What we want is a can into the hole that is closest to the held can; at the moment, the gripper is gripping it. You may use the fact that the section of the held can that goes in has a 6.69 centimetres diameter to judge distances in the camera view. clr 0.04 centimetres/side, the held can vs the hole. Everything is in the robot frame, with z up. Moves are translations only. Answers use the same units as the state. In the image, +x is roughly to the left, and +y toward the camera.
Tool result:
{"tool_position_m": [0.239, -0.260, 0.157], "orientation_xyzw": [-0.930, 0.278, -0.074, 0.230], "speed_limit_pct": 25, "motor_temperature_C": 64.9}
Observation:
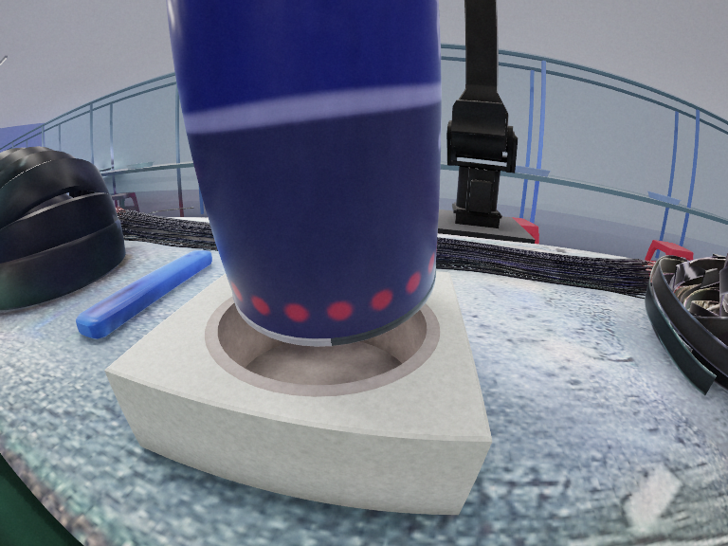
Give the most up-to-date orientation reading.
[-0.930, 0.278, -0.074, 0.230]

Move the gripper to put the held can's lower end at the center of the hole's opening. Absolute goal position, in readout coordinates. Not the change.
[0.243, -0.253, 0.144]

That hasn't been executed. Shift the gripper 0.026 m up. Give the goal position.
[0.239, -0.260, 0.183]
